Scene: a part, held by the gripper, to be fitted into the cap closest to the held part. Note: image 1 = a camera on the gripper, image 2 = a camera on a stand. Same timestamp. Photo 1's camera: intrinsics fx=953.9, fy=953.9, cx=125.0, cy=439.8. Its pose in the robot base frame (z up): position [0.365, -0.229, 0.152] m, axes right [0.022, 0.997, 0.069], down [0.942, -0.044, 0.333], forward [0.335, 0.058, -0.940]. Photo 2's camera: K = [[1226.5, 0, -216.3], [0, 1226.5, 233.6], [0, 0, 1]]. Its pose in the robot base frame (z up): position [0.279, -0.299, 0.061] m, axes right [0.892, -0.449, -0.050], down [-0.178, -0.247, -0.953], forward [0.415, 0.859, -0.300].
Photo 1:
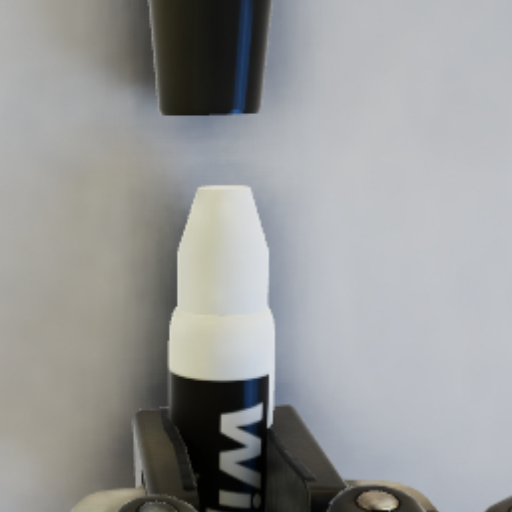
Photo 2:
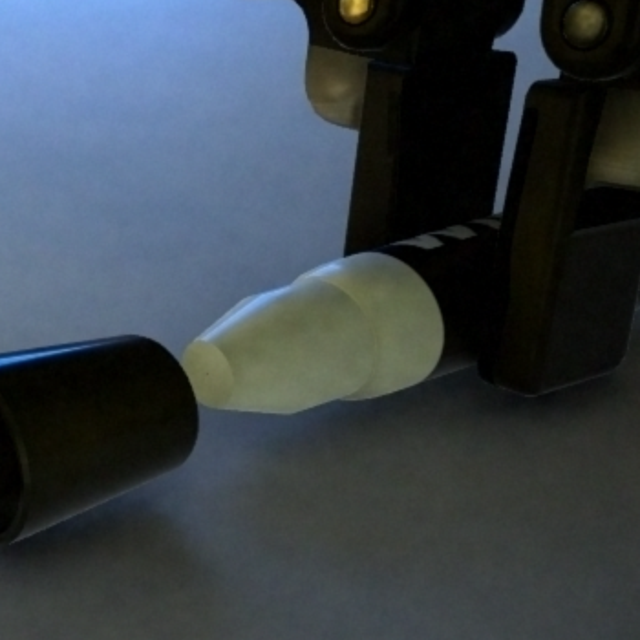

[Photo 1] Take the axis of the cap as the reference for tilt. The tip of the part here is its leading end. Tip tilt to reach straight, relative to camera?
1.6° toward the camera.
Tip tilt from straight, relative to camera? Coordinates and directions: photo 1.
1.6° away from the camera.
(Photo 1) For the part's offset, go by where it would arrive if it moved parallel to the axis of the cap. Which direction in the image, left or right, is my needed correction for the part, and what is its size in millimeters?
Left, 2 mm
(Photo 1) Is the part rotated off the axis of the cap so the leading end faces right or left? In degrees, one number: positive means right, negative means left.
0.1
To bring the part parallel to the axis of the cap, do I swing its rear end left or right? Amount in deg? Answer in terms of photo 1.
Right, 0.1°
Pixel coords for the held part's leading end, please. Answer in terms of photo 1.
(223, 187)
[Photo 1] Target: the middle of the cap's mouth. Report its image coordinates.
(209, 111)
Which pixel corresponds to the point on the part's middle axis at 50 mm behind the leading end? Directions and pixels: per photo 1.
(218, 488)
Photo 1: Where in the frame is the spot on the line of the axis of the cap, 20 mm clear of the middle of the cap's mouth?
(208, 245)
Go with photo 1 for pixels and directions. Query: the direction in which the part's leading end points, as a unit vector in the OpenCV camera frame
[-0.02, -0.95, -0.32]
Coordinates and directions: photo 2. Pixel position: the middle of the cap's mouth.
(146, 402)
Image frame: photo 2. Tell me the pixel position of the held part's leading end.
(207, 374)
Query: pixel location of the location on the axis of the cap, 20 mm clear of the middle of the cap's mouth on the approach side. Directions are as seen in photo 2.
(279, 364)
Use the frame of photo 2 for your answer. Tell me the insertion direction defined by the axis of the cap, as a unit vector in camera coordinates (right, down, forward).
[-0.89, 0.16, -0.42]
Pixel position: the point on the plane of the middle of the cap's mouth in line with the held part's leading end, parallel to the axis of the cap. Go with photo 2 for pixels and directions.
(131, 395)
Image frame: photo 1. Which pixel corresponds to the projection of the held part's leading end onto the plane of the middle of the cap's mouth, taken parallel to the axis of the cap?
(225, 111)
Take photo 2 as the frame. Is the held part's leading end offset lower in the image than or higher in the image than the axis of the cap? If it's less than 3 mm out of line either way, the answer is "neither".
neither
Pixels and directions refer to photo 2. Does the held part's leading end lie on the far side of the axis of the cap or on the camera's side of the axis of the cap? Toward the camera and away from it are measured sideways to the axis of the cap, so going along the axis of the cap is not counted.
Far side
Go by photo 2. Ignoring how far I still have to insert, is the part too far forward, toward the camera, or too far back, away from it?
It's too far back.
